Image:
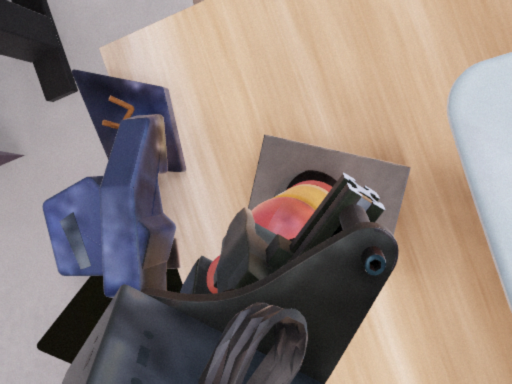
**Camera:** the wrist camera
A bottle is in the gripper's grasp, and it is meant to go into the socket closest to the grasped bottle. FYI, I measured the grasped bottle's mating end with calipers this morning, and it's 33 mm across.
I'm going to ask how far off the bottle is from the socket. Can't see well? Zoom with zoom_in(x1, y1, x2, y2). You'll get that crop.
zoom_in(220, 140, 390, 310)
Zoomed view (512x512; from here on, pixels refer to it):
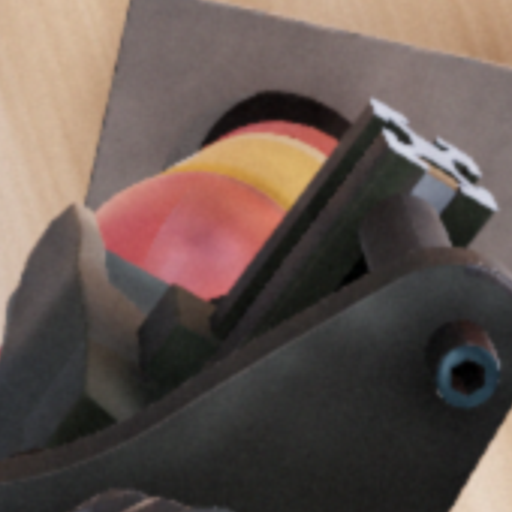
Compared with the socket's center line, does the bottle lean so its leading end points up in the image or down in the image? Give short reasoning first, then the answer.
Leading end at (281, 224)
30 mm back along its center line: (234, 265)
If it were straight, that would be at (254, 245)
The difference has a component of 20.6 px down in the image
At about 7.11 px/mm, that's 20.6 / 7.11 = 2.9 mm
Its rear end leans asin(2.9 / 30) = 6° that way, so its leading end points up in the image
=> up
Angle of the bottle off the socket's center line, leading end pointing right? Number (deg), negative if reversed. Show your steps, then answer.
Leading end at (281, 224)
30 mm back along its center line: (234, 265)
If it were straight, that would be at (254, 245)
The difference has a component of 19.7 px left
At about 7.1 px/mm, that's 19.7 / 7.1 = 2.8 mm
Its rear end leans asin(2.8 / 30) = 5° that way, so its leading end points right
=> 5
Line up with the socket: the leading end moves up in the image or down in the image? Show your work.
Leading end at (281, 224), socket at (270, 207)
Gap along the axis ≈ 3.4 mm
Pushed straight in, it lands at (284, 222)
Its miss has a component of 15.0 px down in the image
Scale that way ≈ 6.3 px/mm
Offset = 15.0 / 6.3 = 2.4 mm
=> up
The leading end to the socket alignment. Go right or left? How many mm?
left, 2.2 mm
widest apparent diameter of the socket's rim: 233 px
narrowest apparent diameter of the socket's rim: 227 px
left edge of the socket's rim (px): (157, 204)
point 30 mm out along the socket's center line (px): (242, 225)
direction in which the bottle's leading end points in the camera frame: [0.31, -0.15, 0.94]
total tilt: 8 degrees
